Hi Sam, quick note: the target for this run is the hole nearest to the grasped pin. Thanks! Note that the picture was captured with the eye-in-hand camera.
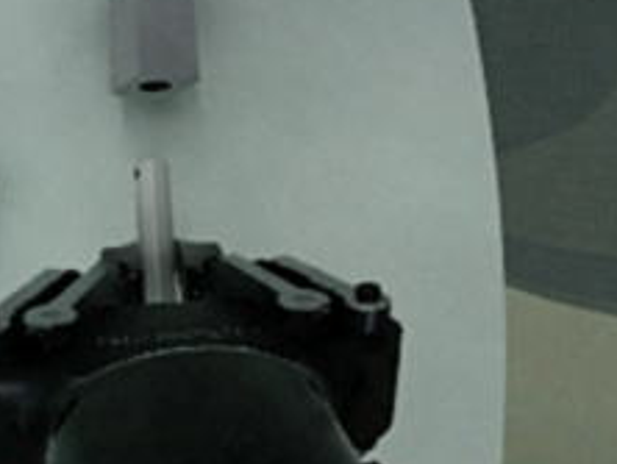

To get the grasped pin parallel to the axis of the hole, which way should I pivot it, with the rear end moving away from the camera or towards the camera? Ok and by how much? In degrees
11° away
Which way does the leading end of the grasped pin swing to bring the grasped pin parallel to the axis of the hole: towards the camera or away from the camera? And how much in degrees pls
11° towards
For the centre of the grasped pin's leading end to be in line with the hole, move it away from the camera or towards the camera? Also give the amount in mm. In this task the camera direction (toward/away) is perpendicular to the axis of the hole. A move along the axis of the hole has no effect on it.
Unclear from this view: somewhere between 5.0 mm towards and 11.0 mm away. A closer look or another angle would help.
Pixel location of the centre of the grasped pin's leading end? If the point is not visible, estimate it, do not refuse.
(151, 166)
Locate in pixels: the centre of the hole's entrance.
(155, 86)
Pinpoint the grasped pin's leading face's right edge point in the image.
(169, 164)
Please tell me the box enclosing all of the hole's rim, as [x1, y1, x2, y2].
[138, 81, 172, 91]
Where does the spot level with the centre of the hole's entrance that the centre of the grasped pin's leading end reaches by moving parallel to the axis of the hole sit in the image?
(147, 82)
